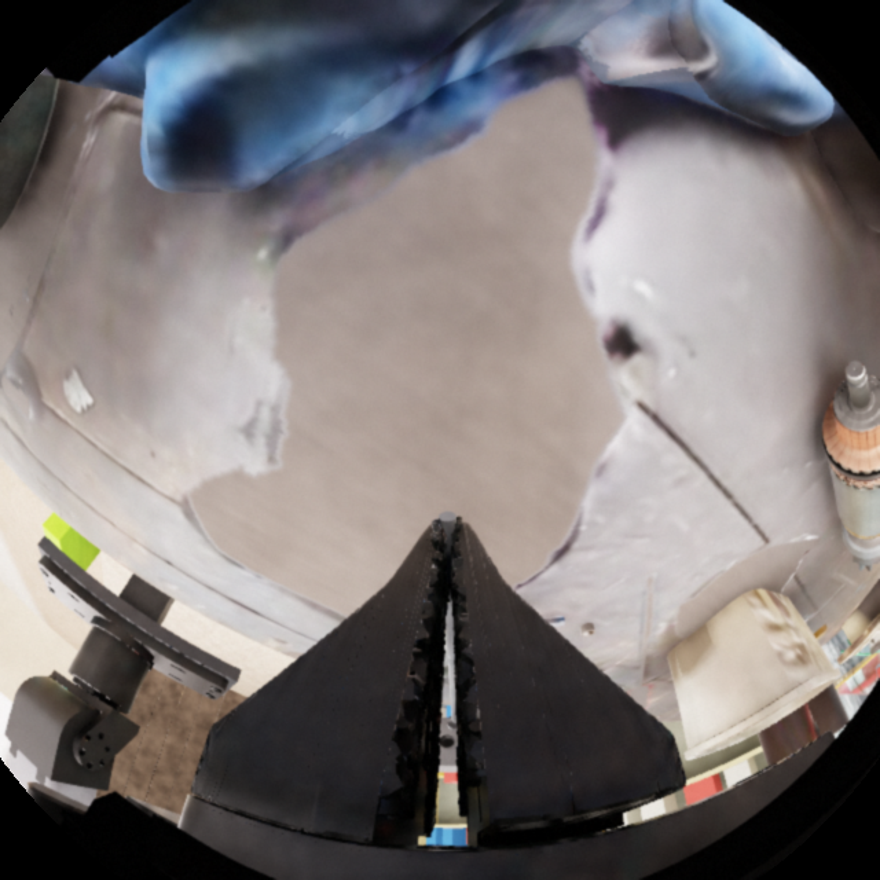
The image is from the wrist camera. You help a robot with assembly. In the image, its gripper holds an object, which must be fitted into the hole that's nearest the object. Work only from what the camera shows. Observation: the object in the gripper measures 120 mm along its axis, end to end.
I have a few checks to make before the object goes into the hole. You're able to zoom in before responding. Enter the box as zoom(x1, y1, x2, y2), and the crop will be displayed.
zoom(390, 660, 530, 800)
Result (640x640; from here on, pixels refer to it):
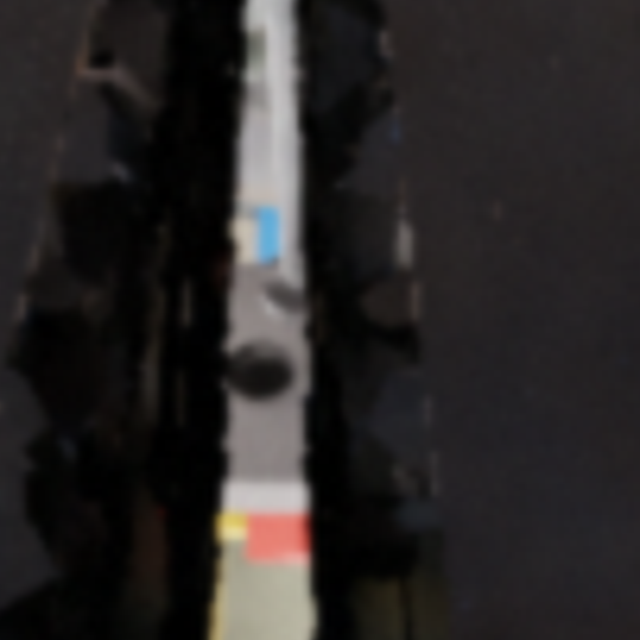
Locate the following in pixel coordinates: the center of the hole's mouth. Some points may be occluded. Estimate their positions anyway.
(259, 370)
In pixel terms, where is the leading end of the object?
(303, 296)
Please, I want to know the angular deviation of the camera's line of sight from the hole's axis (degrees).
14°
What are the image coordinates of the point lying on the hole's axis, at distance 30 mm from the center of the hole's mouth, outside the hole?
(245, 311)
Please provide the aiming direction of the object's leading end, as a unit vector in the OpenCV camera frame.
[0.06, 0.91, 0.40]
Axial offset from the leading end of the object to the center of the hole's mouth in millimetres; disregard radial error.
Can't tell exactly from nearly end-on: probably 24 to 48 mm. A side view would settle it.
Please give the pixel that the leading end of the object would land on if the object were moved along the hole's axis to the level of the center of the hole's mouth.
(313, 383)
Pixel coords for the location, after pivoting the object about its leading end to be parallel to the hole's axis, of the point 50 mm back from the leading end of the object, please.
(284, 127)
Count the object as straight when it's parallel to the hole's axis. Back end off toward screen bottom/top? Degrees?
Toward screen top, 7°
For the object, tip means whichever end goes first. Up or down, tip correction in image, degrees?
Up 7°
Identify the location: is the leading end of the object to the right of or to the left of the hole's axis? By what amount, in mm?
Right, 6 mm
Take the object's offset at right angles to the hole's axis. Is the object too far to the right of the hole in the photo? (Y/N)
Y
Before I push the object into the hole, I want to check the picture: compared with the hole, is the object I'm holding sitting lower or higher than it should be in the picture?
lower
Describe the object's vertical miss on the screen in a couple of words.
Too far down
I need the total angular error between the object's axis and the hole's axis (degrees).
7°
